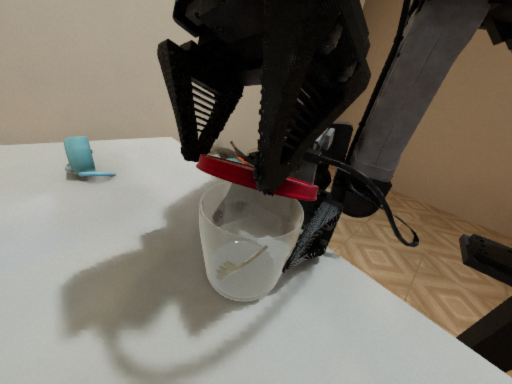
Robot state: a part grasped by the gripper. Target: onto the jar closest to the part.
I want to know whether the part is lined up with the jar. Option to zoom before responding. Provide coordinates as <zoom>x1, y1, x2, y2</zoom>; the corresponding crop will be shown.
<zoom>170, 60, 360, 250</zoom>
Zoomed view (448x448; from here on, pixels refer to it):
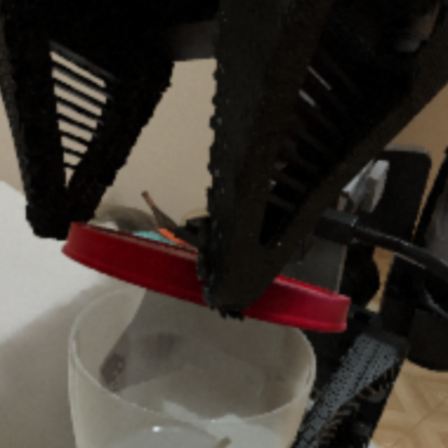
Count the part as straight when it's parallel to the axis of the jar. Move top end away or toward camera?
toward
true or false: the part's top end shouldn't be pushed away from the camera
true
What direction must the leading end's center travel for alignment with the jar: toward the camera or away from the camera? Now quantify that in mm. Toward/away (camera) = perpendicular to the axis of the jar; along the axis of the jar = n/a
0 mm
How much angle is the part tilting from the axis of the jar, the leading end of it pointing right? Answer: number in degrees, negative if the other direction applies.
-7
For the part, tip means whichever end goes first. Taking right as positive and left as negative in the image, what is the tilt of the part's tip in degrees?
-7°
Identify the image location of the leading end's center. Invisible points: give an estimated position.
(204, 286)
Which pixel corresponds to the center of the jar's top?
(195, 335)
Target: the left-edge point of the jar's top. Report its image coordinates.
(75, 317)
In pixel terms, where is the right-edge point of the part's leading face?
(338, 323)
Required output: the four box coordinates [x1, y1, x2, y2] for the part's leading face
[61, 248, 345, 333]
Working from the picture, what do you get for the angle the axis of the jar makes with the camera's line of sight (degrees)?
58°
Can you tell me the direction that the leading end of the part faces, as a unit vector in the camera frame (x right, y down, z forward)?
[-0.27, 0.95, 0.15]
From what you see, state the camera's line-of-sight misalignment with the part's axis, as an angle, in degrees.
84°
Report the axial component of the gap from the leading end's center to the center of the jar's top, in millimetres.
21 mm
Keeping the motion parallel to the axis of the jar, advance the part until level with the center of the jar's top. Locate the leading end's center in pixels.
(197, 336)
